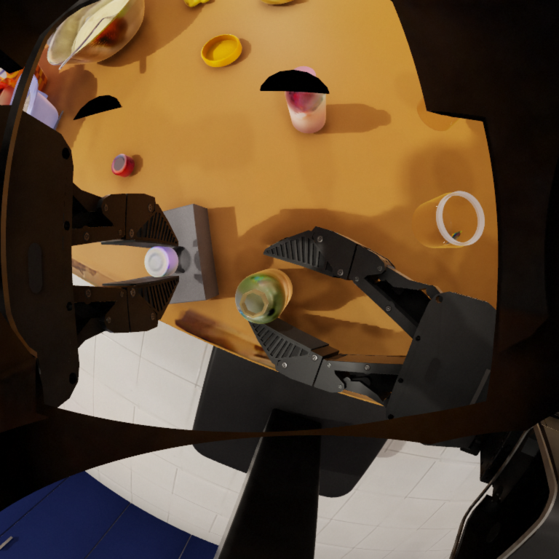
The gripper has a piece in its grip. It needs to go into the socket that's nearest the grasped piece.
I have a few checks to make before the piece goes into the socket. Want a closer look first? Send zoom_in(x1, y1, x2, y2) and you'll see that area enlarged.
zoom_in(130, 190, 230, 290)
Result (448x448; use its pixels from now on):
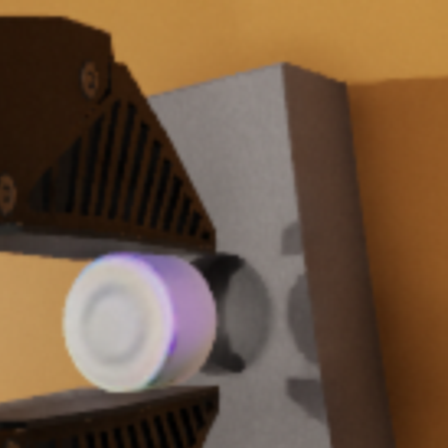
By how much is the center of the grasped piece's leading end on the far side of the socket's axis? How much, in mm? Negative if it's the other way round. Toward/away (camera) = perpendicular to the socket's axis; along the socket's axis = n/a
-2.9
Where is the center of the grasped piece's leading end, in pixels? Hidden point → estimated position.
(162, 320)
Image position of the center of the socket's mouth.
(217, 314)
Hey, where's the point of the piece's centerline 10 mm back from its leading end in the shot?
(132, 322)
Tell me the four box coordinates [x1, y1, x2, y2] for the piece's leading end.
[108, 253, 219, 386]
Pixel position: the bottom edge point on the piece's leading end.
(167, 386)
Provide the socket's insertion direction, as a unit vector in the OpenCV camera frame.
[0.15, -0.10, 0.98]
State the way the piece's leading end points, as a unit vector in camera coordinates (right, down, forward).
[0.13, -0.09, 0.99]
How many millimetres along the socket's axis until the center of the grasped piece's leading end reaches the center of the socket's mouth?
25.1 mm
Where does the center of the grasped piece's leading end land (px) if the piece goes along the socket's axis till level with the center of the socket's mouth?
(230, 314)
